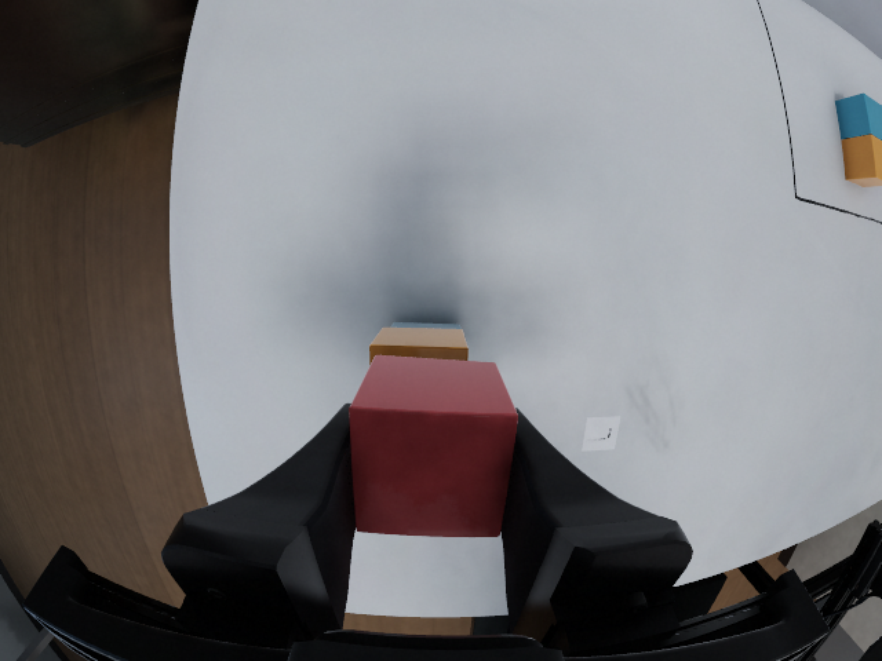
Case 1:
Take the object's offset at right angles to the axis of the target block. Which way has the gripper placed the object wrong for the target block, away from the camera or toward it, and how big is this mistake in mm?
Toward the camera, 3.8 mm.
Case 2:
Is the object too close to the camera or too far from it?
Too close
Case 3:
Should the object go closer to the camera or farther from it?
Farther
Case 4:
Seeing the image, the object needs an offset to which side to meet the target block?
The left
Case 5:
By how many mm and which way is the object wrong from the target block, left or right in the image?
6.3 mm right
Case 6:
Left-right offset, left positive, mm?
-6.3 mm
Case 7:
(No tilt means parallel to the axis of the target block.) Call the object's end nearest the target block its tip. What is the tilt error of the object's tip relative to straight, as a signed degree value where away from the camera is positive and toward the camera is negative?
-3°
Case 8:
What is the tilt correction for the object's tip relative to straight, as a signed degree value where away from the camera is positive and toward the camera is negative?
+3°
